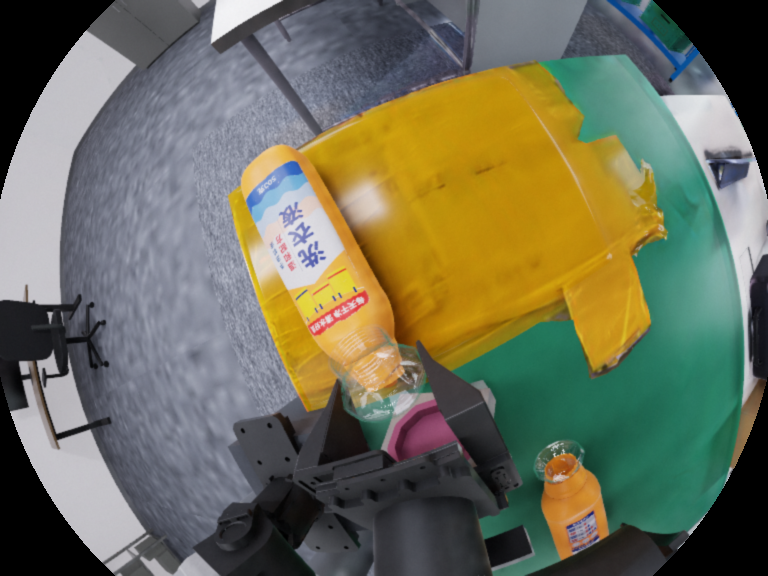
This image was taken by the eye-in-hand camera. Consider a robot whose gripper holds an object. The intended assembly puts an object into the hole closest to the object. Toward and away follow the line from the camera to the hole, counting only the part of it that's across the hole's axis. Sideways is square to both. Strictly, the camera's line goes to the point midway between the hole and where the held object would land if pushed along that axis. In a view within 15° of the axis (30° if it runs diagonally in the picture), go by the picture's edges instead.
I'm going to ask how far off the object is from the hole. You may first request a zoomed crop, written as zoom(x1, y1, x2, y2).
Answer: zoom(270, 270, 490, 490)
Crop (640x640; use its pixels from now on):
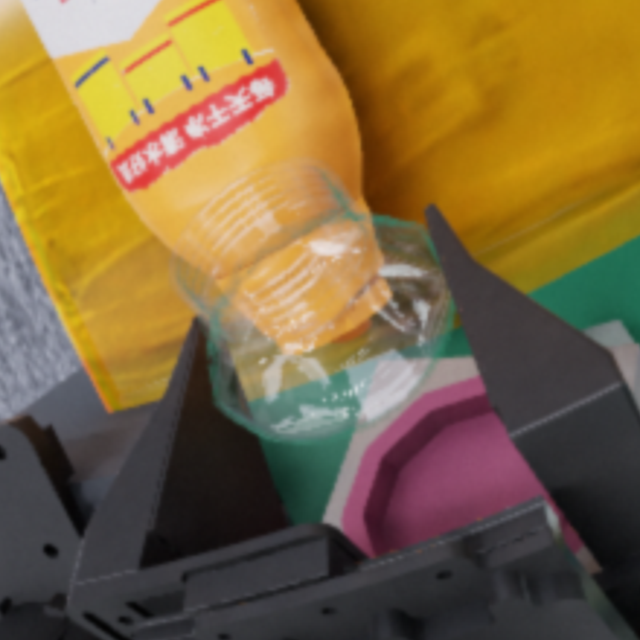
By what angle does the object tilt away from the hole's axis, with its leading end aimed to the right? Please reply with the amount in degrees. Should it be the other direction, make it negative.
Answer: -3
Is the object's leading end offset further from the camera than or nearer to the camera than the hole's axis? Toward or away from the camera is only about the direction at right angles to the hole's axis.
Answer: further
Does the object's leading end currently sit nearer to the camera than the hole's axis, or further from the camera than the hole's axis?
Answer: further
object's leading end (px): (341, 340)
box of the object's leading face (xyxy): [236, 247, 457, 446]
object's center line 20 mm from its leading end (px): (301, 290)
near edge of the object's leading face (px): (409, 404)
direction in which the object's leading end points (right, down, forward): [0.47, 0.78, 0.41]
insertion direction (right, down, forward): [0.52, 0.74, 0.42]
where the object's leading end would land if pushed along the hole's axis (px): (453, 452)
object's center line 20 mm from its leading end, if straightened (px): (296, 293)
